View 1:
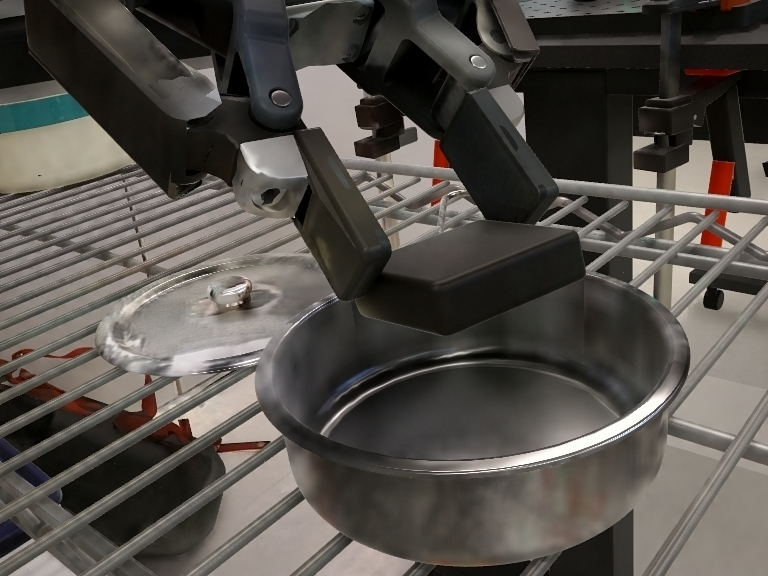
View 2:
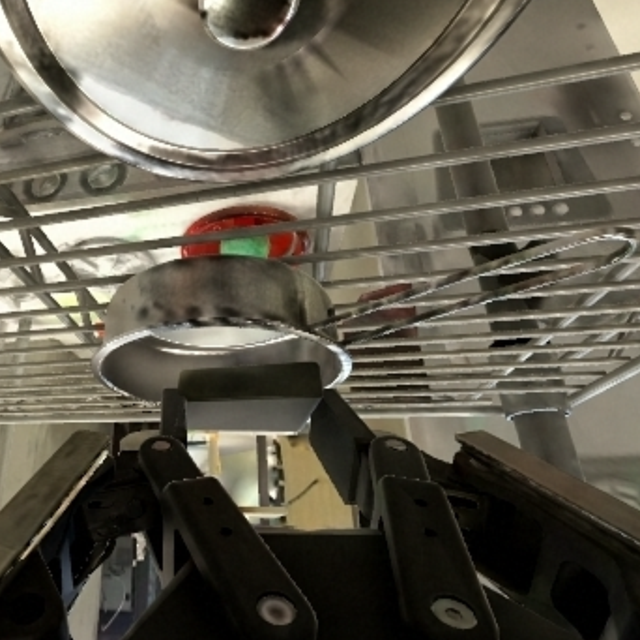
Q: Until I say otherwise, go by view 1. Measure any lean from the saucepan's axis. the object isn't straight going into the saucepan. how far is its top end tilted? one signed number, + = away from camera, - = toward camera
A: +6°
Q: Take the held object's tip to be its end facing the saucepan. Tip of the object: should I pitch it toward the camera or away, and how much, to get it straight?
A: Away, 6°
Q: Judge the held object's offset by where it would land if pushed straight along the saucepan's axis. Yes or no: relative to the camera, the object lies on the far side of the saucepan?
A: Yes
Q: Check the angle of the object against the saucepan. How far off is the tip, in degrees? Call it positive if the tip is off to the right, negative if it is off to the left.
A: +2°
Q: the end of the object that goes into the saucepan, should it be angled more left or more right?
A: left
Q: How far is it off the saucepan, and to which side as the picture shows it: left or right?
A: 3 mm to the right
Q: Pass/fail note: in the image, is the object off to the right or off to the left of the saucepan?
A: Off to the right
